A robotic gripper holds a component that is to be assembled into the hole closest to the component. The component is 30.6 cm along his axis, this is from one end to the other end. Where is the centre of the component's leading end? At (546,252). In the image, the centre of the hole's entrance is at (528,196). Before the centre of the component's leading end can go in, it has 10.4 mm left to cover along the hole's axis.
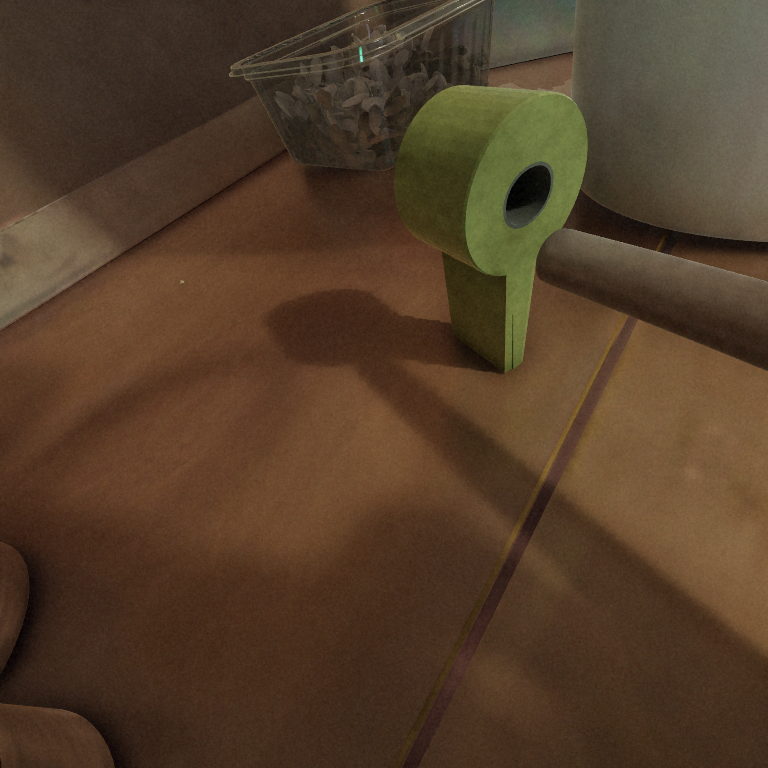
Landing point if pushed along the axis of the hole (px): (511,238)
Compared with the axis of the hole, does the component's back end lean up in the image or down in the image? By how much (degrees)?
Up, 3°
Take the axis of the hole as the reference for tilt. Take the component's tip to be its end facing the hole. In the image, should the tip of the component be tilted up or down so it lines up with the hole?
up
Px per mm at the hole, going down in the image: 5.2
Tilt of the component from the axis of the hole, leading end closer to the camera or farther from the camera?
Closer
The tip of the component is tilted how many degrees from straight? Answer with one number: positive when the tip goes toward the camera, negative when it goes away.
+2°
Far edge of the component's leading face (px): (558,256)
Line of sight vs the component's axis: 60°
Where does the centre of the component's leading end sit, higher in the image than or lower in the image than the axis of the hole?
Lower
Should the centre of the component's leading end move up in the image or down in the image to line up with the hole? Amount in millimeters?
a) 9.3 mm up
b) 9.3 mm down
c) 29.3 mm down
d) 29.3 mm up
a
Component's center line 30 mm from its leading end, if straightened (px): (690,311)
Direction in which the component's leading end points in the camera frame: [-0.58, -0.50, 0.65]
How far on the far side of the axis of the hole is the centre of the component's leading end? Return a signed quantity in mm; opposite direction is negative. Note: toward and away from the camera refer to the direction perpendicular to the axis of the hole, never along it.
0.6
